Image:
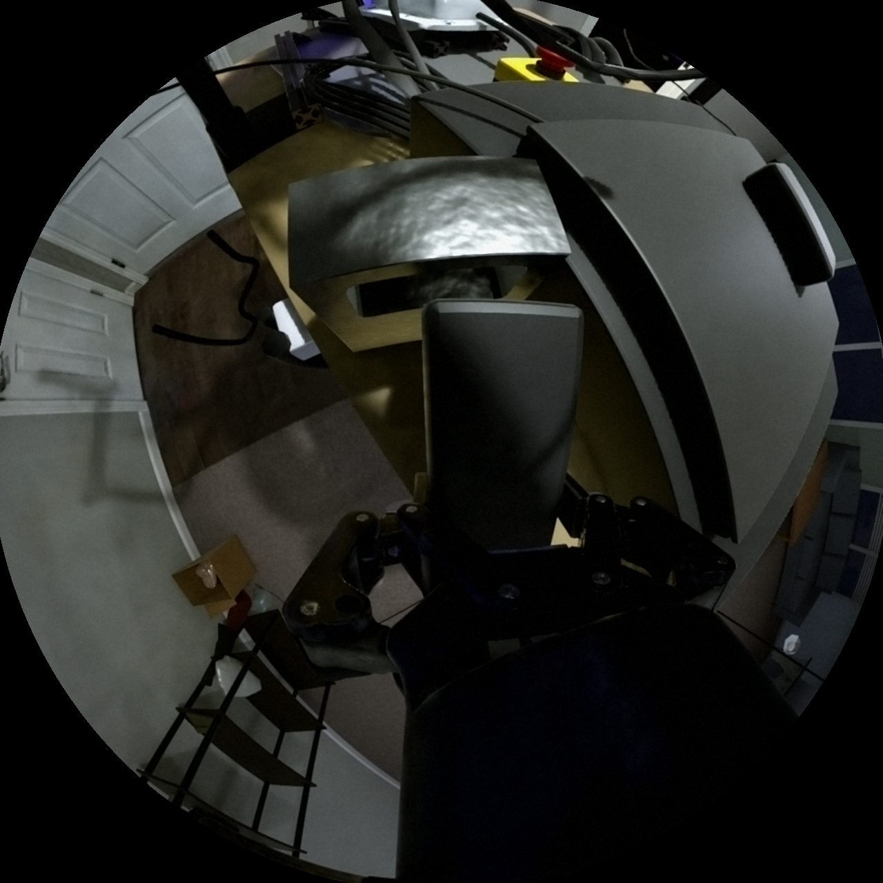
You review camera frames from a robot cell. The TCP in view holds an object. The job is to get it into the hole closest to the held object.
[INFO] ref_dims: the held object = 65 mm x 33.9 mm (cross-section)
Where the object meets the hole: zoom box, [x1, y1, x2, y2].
[200, 80, 670, 550]
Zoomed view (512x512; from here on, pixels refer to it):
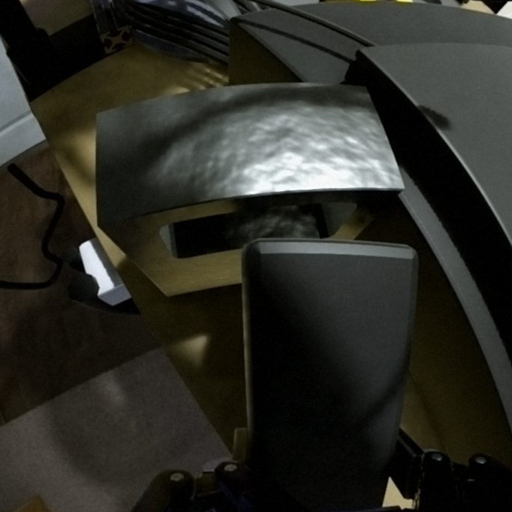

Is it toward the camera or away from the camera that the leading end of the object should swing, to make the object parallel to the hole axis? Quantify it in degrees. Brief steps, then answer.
If it were straight, the object would be seen about 72° from end-on
It's seen about 88° from end-on
Its tail end leans 88 - 72 = 16° away from the camera, so its leading end points toward the camera
Final answer: Away, 16 degrees

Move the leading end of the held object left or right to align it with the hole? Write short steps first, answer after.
Leading end at (327, 240), hole at (258, 230)
Gap along the axis ≈ 8.2 mm
Pushed straight in, it lands at (323, 221)
Its miss has a component of 66.0 px right
Scale that way ≈ 2.62 px/mm
Offset = 66.0 / 2.62 = 25.2 mm
Final answer: Left

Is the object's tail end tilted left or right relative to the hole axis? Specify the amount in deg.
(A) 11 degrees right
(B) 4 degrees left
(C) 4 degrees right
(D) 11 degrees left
D

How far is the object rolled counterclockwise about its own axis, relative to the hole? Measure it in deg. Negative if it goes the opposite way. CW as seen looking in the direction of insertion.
1

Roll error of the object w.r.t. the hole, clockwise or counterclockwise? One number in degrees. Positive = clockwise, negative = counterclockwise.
-1

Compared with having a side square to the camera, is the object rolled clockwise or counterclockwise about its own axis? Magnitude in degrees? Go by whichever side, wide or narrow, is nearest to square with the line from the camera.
Clockwise, 16 degrees

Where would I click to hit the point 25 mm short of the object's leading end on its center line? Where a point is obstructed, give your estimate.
(326, 303)

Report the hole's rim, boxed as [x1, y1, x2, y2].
[155, 201, 361, 260]

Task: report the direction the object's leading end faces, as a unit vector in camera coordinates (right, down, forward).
[-0.02, -0.91, -0.41]

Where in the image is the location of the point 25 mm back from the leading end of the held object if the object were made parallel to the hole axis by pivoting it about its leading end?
(340, 302)

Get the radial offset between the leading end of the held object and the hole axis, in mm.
25.4 mm
